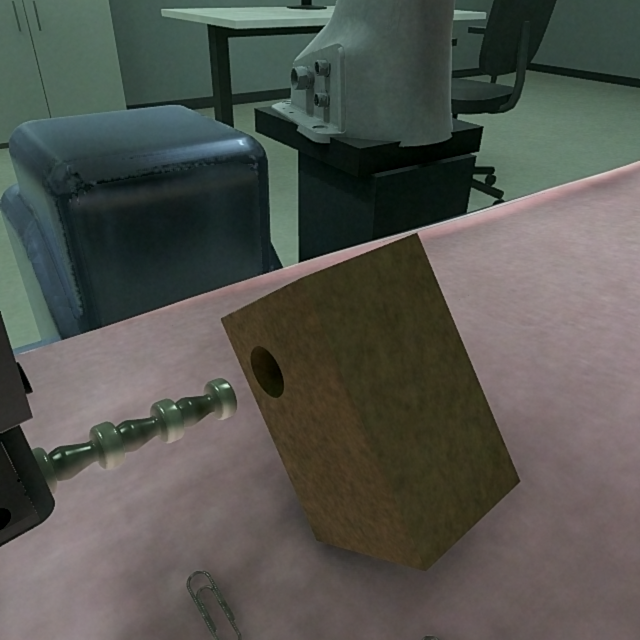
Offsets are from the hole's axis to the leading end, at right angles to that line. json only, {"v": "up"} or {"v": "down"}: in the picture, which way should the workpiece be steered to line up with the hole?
{"v": "up"}
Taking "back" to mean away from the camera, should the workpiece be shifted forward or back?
back
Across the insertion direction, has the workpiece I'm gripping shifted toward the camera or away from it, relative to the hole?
It has shifted toward the camera.
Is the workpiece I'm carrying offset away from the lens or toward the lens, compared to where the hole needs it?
It's offset toward the lens.
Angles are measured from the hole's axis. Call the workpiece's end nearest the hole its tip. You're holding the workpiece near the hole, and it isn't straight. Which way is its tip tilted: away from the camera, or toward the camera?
away
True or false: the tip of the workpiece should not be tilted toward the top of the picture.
False
